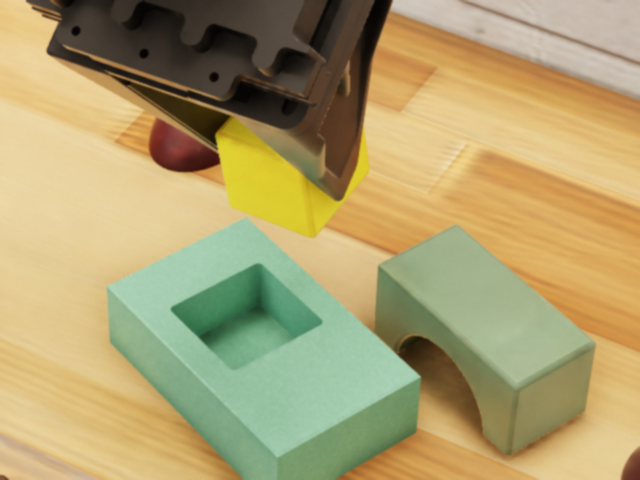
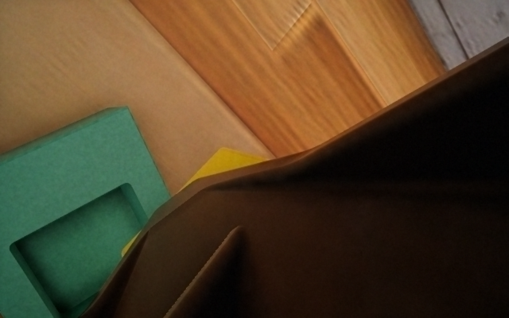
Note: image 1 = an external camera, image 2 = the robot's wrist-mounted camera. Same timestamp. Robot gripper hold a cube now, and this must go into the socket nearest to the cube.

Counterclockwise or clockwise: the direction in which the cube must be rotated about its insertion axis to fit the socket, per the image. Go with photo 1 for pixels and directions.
clockwise

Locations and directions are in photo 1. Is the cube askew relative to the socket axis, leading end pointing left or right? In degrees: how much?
8° right

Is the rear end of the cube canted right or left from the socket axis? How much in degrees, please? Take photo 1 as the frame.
8° left

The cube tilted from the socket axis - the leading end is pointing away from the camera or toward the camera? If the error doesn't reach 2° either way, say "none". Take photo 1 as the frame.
Away

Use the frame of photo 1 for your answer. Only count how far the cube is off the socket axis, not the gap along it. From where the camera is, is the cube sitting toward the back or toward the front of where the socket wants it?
back

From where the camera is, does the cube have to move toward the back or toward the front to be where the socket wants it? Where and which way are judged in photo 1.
front
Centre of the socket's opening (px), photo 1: [246, 315]
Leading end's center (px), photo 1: [300, 190]
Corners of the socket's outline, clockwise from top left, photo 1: [168, 308], [259, 261], [324, 322], [232, 371]
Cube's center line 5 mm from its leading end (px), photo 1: [298, 177]
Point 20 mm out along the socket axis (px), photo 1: [246, 264]
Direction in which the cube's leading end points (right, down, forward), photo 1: [0.11, 0.68, 0.72]
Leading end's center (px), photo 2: [217, 238]
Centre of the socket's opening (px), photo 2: [100, 259]
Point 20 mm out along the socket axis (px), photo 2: [119, 285]
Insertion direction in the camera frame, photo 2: [-0.54, -0.08, 0.84]
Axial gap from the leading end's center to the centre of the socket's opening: 0.034 m
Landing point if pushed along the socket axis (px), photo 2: [162, 209]
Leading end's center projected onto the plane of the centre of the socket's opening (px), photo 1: [297, 278]
